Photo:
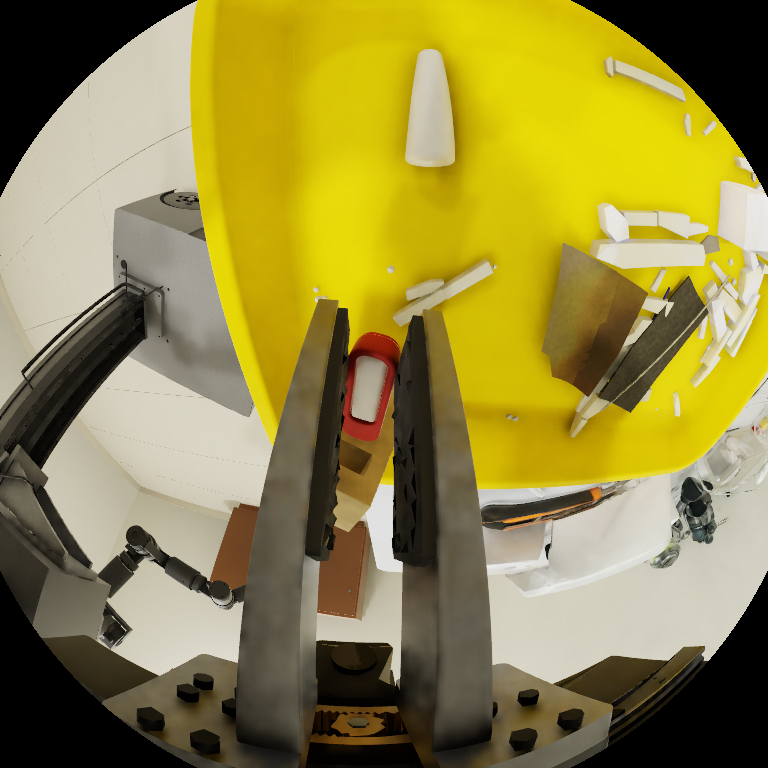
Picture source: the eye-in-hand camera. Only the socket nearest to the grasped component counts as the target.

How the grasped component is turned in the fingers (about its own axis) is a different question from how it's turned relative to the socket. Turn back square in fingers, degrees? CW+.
-14°

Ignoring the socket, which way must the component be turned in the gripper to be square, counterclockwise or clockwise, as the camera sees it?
It must be turned counterclockwise in the gripper.

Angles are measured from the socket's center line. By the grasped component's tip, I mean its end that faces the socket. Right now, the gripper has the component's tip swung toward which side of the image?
Right

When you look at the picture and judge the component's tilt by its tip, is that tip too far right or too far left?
The tip is too far right.

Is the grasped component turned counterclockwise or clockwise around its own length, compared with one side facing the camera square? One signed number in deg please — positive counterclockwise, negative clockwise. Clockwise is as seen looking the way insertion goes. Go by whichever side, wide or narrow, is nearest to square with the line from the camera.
-8

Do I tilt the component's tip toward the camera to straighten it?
Yes.

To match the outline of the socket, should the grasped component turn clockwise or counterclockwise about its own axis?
clockwise

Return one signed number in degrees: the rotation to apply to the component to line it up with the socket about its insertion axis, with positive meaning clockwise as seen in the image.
6

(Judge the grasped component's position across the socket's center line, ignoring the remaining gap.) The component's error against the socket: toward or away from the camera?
Away

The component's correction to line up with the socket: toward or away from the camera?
Toward

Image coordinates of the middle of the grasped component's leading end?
(361, 430)

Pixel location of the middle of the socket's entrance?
(350, 456)

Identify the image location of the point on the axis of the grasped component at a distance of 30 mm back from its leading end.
(373, 367)

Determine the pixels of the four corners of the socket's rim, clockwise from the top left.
(337, 437), (373, 455), (364, 476), (325, 457)

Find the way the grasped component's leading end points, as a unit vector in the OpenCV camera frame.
[-0.16, 0.65, 0.74]

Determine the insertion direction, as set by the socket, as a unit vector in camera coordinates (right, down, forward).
[-0.34, 0.68, 0.65]

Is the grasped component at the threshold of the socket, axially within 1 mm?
no

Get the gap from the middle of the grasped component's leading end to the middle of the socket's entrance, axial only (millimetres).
13.6 mm

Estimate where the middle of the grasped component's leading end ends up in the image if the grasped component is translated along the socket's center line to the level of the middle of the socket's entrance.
(351, 452)
